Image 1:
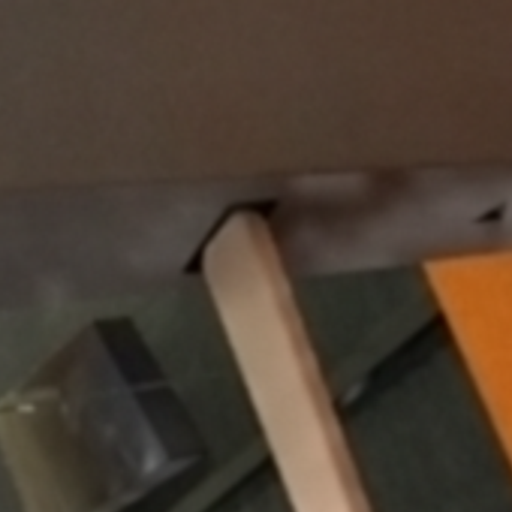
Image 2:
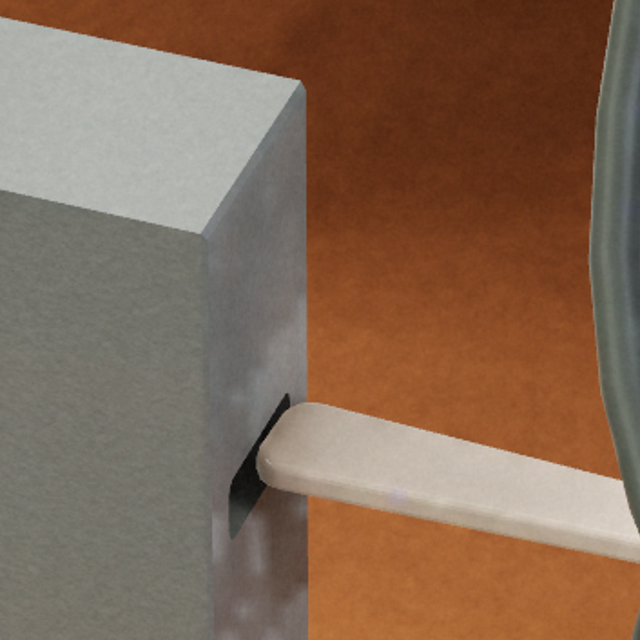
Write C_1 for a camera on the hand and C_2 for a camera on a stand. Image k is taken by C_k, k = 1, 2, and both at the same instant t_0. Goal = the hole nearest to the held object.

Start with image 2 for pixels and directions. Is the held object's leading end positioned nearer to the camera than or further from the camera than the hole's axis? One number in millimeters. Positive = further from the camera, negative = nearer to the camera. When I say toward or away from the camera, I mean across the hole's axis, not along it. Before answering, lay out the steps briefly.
Image 2: leading end at (270, 439), hole at (259, 466)
Image 1: leading end at (227, 228), hole at (229, 237)
Let g be the gap along the axis, d the offset away from image 2's camera, and s the offset downward in image 2
s ≈ -2.7 mm
In image 2 it looks 0.4 mm out along the axis: 0.96 g + 0.29 d = 0.4
In image 1 it looks 0.2 mm across the axis (right is positive): 0.97 d + 0.24 s = 0.2
Solving: g = 0.2 mm, d = 0.9 mm
Final answer: 0.9
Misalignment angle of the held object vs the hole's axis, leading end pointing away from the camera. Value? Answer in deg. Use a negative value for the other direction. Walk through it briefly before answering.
Leading end at (270, 439)
30 mm back along its center line: (566, 507)
If it were straight, that would be at (568, 508)
The difference has a component of 1.9 px nearer to the camera
At about 2.56 px/mm, that's 1.9 / 2.56 = 0.7 mm
Its back end leans asin(0.7 / 30) = 1° that way, so its leading end points further from the camera
Final answer: 1
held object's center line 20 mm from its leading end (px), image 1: (283, 380)
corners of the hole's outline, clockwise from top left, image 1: (230, 202), (282, 198), (228, 269), (178, 274)
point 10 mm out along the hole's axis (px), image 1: (257, 308)
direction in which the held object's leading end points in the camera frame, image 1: [-0.31, -0.80, 0.51]
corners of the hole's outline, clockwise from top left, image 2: (289, 386), (290, 447), (229, 546), (228, 485)
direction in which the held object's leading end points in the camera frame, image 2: [-0.91, -0.22, 0.36]
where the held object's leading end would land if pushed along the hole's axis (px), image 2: (268, 438)
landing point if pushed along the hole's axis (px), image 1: (226, 227)
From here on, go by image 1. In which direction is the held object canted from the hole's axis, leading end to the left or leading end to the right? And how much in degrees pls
1° right
